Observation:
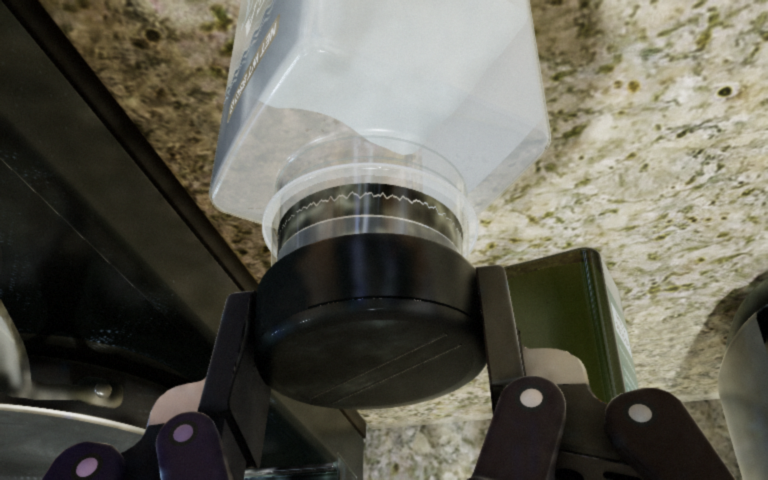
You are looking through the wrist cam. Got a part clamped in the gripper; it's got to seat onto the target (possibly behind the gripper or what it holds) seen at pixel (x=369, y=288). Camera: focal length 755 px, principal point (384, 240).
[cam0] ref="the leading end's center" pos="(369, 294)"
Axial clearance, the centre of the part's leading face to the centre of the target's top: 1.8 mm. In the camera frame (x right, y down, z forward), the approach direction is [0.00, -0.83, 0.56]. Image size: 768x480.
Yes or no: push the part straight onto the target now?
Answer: No. Swing the part's rear end 3.4° left, pivoting on its leading end. Then guide it straight on.
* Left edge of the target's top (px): (270, 286)
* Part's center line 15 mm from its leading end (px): (372, 350)
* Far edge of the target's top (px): (368, 333)
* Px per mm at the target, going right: 4.0
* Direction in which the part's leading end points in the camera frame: [-0.06, -0.83, 0.56]
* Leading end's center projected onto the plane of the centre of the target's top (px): (369, 288)
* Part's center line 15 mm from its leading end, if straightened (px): (368, 350)
